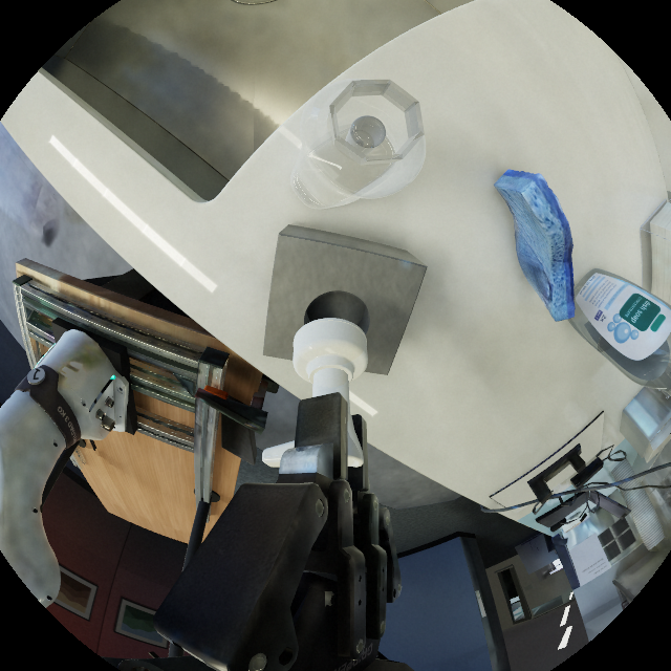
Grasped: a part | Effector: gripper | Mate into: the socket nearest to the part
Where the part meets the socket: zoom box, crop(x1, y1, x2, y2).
crop(270, 240, 440, 410)
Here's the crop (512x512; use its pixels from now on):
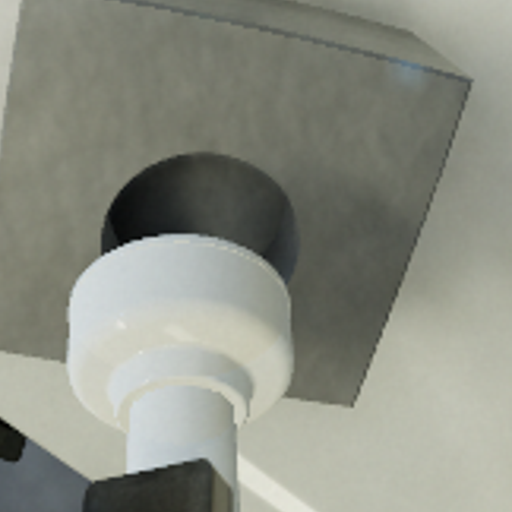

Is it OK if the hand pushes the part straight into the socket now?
No. Tilt the part's rear end 18° towards the camera, pivoting on its leading end. Shift the part 5.1 mm right and 2.3 mm towards the camera. Then slide it straight in.

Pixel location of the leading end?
[179, 314]

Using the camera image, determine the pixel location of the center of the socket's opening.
[200, 246]

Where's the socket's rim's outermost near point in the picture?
[195, 152]

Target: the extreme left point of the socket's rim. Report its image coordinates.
[101, 253]

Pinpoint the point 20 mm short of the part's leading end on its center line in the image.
[181, 400]

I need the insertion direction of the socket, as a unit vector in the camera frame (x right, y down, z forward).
[-0.04, -0.49, 0.87]

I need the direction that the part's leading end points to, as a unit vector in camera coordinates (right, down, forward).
[-0.03, -0.73, 0.68]

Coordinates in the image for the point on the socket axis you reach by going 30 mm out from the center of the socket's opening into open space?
[208, 321]

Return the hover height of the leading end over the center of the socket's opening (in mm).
23.1

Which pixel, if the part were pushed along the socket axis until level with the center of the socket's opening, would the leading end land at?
[177, 257]

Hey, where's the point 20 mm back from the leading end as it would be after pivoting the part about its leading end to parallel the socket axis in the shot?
[182, 375]

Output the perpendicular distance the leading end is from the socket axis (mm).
5.6
